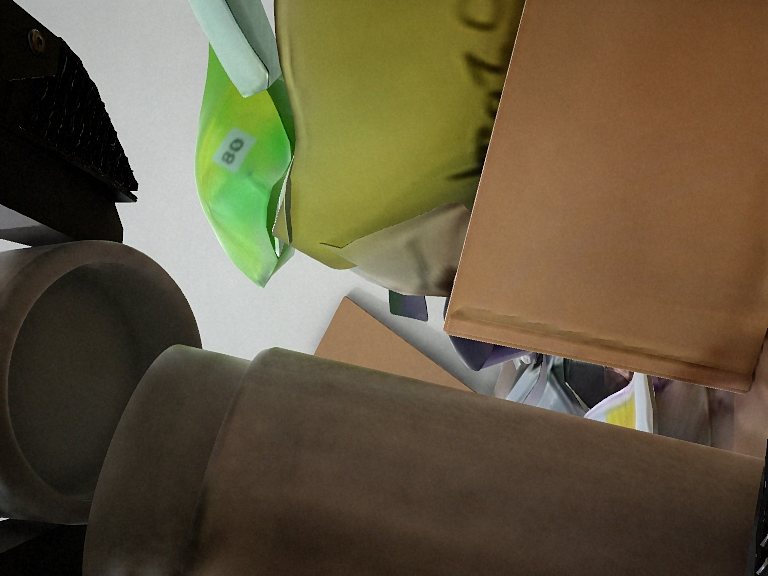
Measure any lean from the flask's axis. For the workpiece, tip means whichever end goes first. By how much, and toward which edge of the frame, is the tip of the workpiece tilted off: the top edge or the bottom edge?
7.9° toward the top edge

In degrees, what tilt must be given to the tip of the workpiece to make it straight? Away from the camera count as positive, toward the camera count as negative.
+26.7°

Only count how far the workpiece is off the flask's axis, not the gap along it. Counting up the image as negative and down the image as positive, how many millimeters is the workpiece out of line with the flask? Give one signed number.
-17.5 mm

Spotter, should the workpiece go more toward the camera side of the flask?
Yes
